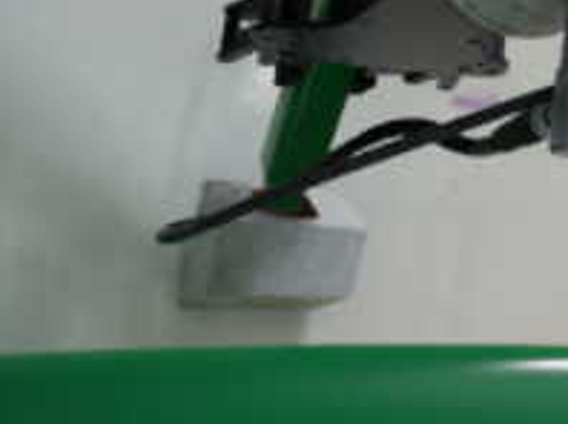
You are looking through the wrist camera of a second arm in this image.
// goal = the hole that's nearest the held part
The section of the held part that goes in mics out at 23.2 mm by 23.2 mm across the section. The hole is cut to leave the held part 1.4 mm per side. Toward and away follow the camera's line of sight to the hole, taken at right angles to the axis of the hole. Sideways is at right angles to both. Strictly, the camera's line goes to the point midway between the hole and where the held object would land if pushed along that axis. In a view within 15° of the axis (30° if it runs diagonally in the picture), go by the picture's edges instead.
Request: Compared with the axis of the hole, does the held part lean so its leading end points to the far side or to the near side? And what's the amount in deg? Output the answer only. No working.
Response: 14 deg to the far side
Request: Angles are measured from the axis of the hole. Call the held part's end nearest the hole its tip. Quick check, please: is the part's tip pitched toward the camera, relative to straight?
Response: No
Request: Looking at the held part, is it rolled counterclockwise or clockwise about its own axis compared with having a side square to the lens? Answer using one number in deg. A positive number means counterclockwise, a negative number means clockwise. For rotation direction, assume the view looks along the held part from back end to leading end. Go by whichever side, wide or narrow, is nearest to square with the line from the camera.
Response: 19
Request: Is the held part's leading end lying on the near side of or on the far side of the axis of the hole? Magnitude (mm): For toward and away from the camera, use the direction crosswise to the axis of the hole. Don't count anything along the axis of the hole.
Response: Can't tell exactly from this view: probably between 23 mm to the near side and 9 mm to the near side. A closer look or another angle would help.
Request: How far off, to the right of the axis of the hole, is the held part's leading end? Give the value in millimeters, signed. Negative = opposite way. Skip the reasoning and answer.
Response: -2
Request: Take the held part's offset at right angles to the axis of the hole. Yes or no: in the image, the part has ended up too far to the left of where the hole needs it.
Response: Yes
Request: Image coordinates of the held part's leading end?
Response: (280, 199)
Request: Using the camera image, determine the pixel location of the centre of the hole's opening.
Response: (284, 203)
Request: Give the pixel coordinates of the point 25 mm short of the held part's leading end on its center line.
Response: (296, 144)
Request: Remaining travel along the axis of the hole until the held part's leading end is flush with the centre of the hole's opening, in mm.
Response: 5 mm
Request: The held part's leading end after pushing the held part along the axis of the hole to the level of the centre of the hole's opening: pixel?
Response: (277, 212)
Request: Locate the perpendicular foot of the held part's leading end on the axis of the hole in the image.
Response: (287, 191)
